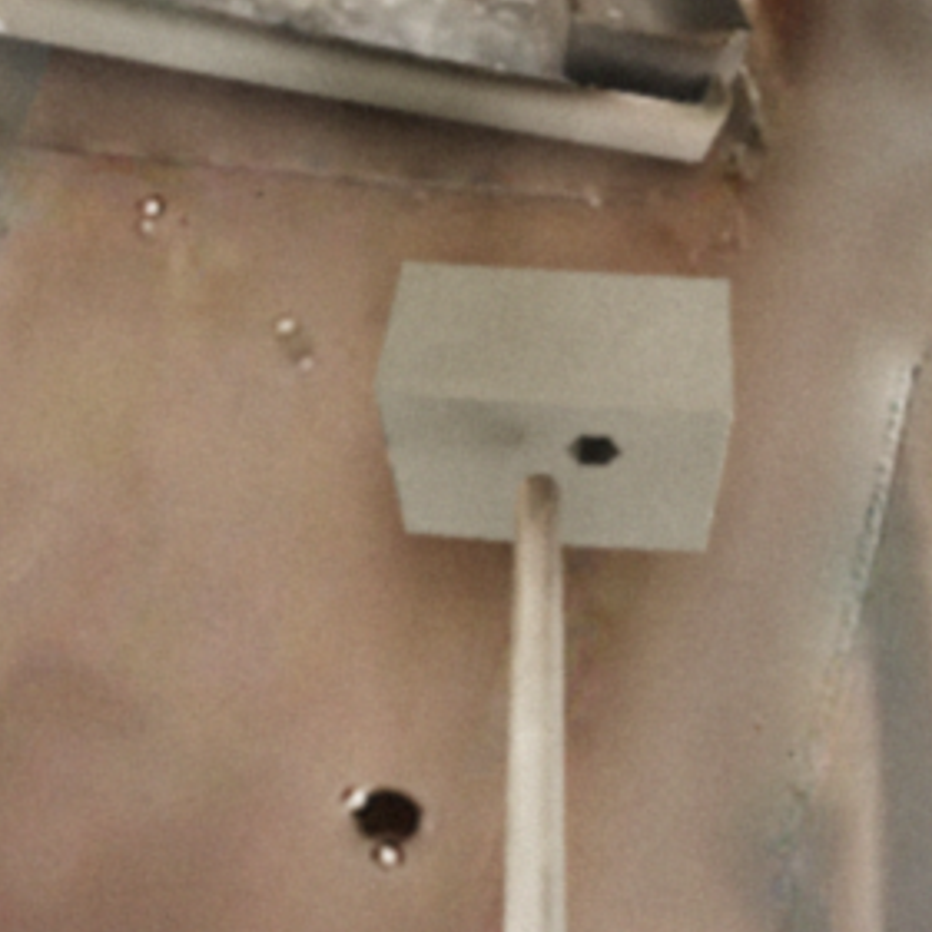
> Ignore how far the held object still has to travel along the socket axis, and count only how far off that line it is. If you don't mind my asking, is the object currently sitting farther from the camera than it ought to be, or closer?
closer

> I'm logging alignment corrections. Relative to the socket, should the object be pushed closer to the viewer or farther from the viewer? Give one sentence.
It should be pushed farther from the viewer.

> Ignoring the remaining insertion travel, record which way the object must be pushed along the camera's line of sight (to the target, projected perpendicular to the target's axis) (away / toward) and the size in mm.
Away, 3.2 mm

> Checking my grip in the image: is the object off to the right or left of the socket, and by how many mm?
Left, 6.5 mm

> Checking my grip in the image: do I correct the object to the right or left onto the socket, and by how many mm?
Right, 6.5 mm

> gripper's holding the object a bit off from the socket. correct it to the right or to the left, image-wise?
to the right

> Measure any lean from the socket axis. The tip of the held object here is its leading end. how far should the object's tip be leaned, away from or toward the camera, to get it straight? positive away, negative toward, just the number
-11°

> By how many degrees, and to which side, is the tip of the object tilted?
4° to the left

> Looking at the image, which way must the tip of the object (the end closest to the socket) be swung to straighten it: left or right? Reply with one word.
right
